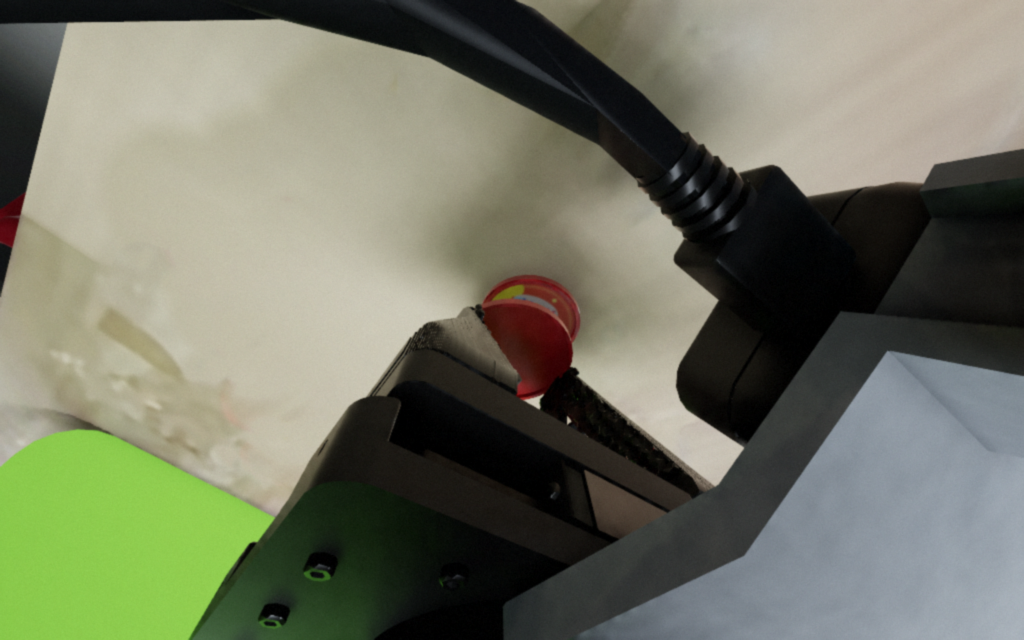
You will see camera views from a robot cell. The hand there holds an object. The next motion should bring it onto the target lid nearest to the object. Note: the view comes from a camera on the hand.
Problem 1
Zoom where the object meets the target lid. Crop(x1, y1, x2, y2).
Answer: crop(390, 200, 660, 470)
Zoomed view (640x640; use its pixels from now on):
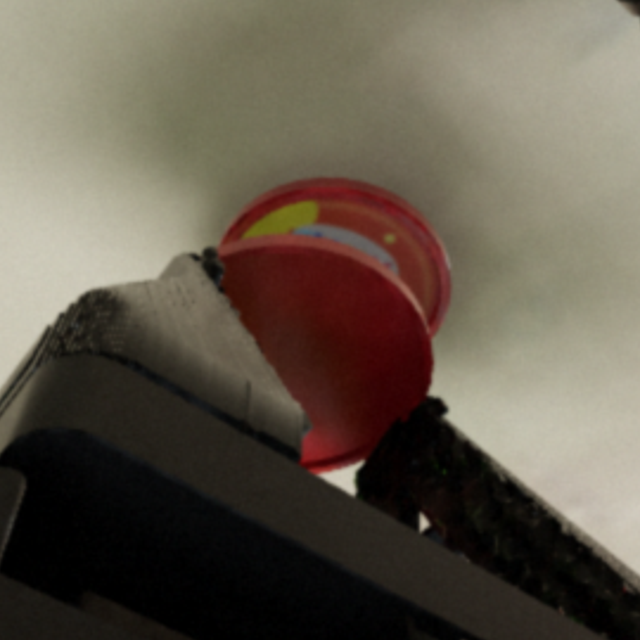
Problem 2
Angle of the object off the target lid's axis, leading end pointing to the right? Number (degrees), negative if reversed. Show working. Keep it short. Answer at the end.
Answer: Leading end at [288, 355]
10 mm back along its center line: [286, 391]
If it were straight, that would be at [282, 394]
The difference has a component of 3.3 px to the right
At about 5.99 px/mm, that's 3.3 / 5.99 = 0.6 mm
Its rear end leans asin(0.6 / 10) = 3° that way, so its leading end points to the left
So: -3
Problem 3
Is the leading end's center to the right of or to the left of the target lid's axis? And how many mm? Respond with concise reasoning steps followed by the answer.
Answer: Leading end at [288, 355], target lid at [329, 293]
Gap along the axis ≈ 29.2 mm
Pushed straight on, it lands at [301, 261]
Its miss has a component of 31.9 px to the left
Scale that way ≈ 4.86 px/mm
Offset = 31.9 / 4.86 = 6.6 mm
So: Left, 6.6 mm
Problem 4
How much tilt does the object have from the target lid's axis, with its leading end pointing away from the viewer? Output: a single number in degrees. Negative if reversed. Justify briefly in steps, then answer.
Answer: If it were straight, the object would be seen about 41° from end-on
It's seen about 37° from end-on
Its rear end leans 41 - 37 = 4° toward the viewer, so its leading end points away from the viewer
So: 4
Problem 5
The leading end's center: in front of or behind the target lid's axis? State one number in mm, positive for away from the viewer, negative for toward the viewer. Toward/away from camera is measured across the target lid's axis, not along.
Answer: -7.3
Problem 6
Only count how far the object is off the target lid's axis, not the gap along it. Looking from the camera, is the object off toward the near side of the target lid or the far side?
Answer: Near side
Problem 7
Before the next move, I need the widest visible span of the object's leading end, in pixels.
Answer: 284 px
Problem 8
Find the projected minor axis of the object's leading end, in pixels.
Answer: 226 px
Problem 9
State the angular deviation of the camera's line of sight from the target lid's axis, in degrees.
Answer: 37 deg
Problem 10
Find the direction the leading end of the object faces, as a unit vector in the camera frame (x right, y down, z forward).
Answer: [0.03, -0.54, 0.84]
